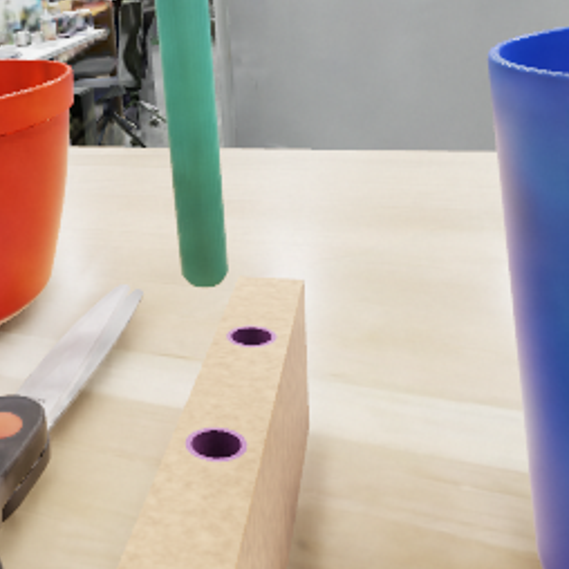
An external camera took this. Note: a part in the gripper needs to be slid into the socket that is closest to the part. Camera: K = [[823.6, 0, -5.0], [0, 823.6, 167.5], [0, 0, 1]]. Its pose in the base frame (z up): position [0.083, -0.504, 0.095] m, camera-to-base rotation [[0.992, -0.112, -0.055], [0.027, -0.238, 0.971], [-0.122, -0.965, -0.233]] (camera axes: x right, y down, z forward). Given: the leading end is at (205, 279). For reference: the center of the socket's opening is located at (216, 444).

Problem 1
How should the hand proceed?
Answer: Swing the part's rear end 4° farther from the camera, pivoting on its leading end. Shift the part 2.8 mm closer to the camera. Then guide it straight in.
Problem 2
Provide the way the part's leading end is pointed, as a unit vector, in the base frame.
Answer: [0.03, 0.06, -1.00]
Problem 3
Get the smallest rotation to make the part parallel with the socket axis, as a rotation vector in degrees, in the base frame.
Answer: [-3, 2, 0]
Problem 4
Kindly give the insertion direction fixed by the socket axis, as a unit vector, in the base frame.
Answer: [0.00, 0.00, -1.00]
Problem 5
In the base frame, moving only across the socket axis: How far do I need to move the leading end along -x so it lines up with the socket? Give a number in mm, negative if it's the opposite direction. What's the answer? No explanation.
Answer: 0.6
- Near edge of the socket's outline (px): (217, 458)
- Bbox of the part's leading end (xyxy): [182, 270, 228, 290]
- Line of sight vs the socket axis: 57°
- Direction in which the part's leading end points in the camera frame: [0.15, 0.95, 0.29]
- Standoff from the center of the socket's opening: 27.6 mm
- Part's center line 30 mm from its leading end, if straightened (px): (192, 93)
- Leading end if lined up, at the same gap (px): (205, 286)
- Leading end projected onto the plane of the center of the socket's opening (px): (215, 434)
